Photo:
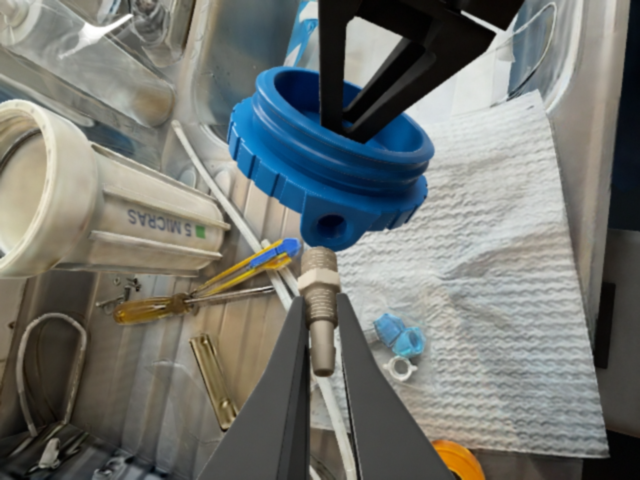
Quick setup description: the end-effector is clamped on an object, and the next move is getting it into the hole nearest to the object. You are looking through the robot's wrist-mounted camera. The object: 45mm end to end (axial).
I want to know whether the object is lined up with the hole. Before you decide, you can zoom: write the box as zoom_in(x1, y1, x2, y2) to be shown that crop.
zoom_in(210, 100, 500, 390)
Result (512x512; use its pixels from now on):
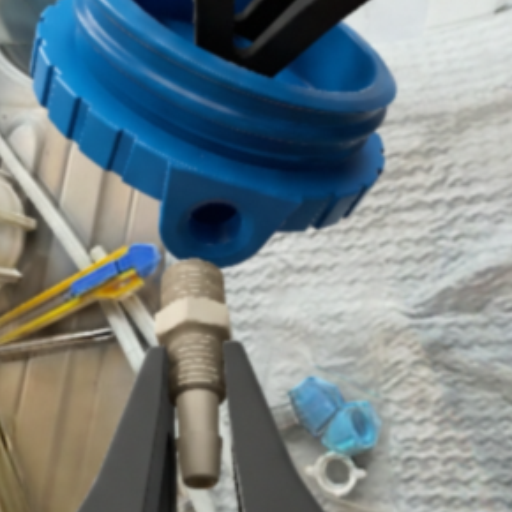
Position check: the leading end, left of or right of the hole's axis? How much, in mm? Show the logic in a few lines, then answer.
Leading end at [192, 278], hole at [215, 229]
Gap along the axis ≈ 22.5 mm
Pushed straight in, it lands at [189, 213]
Its miss has a component of 24.8 px left
Scale that way ≈ 4.1 px/mm
Offset = 24.8 / 4.1 = 6.0 mm
Answer: left, 6.0 mm
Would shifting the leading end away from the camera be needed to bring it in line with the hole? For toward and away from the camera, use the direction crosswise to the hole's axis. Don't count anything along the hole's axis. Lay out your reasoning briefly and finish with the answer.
Leading end at [192, 278], hole at [215, 229]
Gap along the axis ≈ 22.5 mm
Pushed straight in, it lands at [189, 213]
Its miss has a component of 17.8 px towards the camera
Scale that way ≈ 3.19 px/mm
Offset = 17.8 / 3.19 = 5.6 mm
Answer: yes
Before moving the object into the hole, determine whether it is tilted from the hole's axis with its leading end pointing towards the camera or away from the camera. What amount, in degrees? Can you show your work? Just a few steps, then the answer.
Leading end at [192, 278]
30 mm back along its center line: [197, 404]
If it were straight, that would be at [197, 395]
The difference has a component of 8.9 px away from the camera
At about 3.29 px/mm, that's 8.9 / 3.29 = 2.7 mm
Its back end leans asin(2.7 / 30) = 5° that way, so its leading end points towards the camera
Answer: towards, 5°
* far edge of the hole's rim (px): [216, 255]
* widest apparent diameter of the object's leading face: 63 px
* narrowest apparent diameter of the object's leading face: 41 px
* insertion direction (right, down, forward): [-0.03, -0.66, 0.75]
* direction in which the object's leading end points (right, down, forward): [-0.03, -0.72, 0.69]
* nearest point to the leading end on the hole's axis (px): [221, 294]
